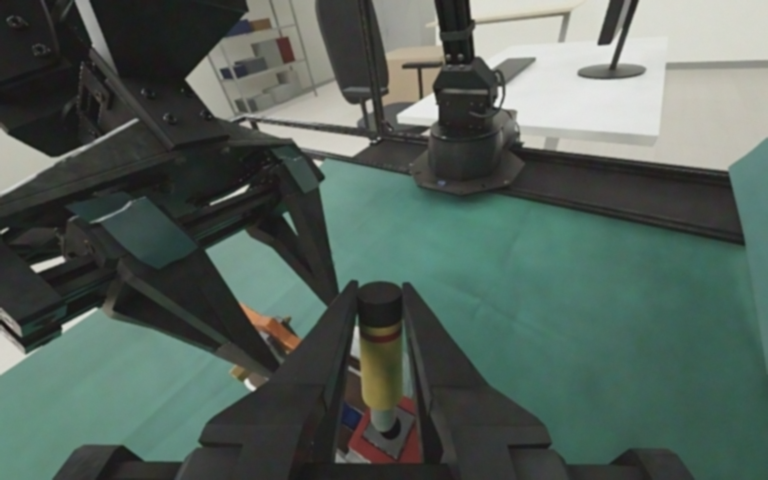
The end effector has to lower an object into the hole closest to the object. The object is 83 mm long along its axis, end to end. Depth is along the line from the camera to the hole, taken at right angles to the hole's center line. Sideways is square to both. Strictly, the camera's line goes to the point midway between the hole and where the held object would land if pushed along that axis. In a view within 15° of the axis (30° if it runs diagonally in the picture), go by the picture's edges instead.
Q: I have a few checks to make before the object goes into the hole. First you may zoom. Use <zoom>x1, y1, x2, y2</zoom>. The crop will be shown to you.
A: <zoom>300, 310, 470, 480</zoom>
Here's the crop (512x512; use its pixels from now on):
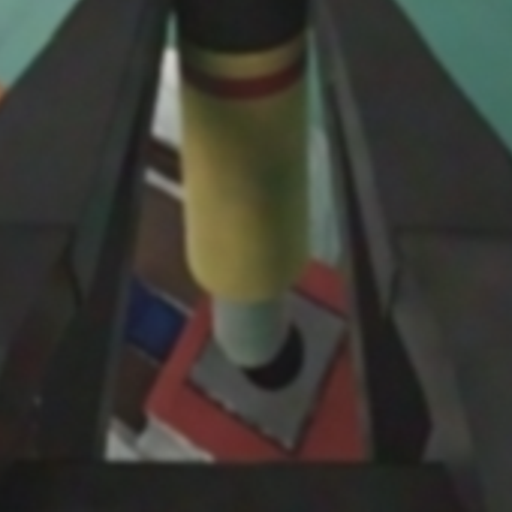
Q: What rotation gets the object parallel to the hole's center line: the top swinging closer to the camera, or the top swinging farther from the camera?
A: Closer
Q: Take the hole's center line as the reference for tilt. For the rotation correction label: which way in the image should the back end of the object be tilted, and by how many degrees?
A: Left, 15°
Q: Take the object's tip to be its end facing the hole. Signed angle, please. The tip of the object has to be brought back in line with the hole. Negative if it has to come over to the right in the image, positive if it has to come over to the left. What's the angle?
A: -15°
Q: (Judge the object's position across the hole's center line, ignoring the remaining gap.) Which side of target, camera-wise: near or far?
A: Near.
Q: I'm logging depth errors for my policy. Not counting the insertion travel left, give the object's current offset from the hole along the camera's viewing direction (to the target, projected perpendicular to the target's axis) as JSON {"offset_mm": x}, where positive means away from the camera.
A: {"offset_mm": -6.5}
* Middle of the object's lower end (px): (251, 337)
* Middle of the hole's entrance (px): (271, 351)
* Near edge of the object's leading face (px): (266, 366)
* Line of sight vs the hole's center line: 17 deg
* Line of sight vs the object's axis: 39 deg
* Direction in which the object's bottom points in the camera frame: [0.02, 0.95, 0.31]
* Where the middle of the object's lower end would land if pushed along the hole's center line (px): (273, 389)
